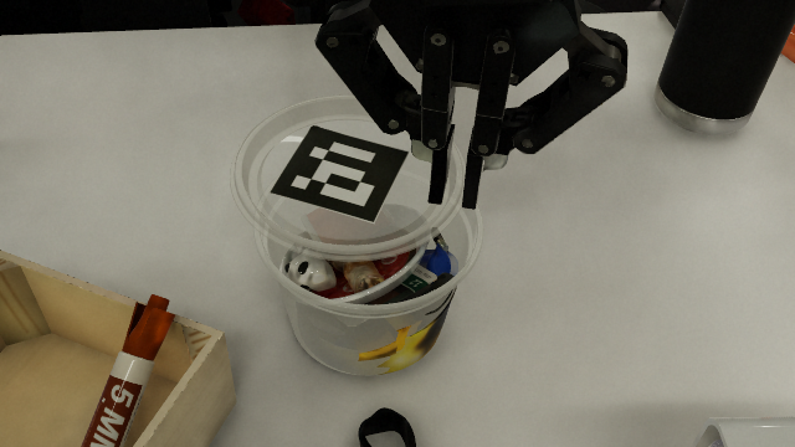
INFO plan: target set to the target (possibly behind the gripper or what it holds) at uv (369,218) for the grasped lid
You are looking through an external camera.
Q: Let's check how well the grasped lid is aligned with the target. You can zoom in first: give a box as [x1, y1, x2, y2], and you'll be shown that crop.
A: [150, 0, 560, 410]
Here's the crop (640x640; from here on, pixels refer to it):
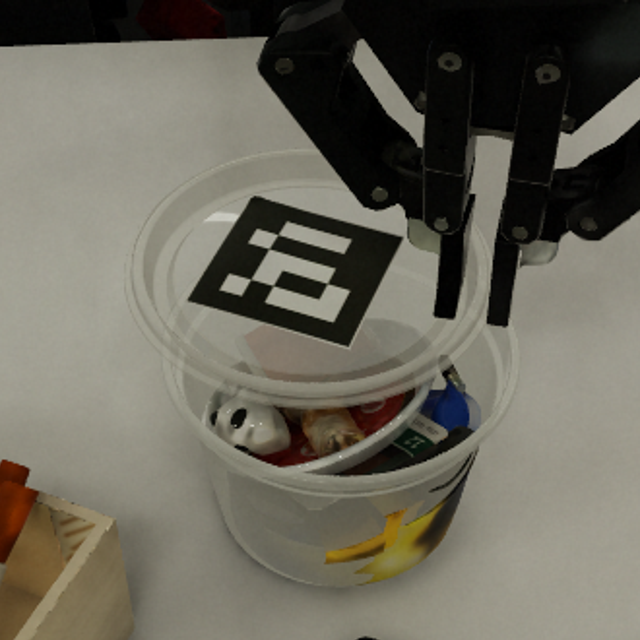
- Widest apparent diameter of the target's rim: 340 px
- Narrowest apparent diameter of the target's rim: 243 px
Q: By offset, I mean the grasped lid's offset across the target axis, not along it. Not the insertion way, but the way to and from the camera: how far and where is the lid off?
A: 21.2 mm too far from the camera
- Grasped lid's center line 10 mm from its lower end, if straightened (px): (311, 257)
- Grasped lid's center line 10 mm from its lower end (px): (312, 257)
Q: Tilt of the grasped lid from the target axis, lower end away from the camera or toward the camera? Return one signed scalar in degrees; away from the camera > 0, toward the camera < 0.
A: 1
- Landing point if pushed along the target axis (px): (311, 295)
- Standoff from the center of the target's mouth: 7.1 mm
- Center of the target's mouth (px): (342, 341)
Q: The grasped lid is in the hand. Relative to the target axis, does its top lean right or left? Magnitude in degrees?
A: 0 degrees
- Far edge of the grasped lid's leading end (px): (315, 179)
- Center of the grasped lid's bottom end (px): (311, 280)
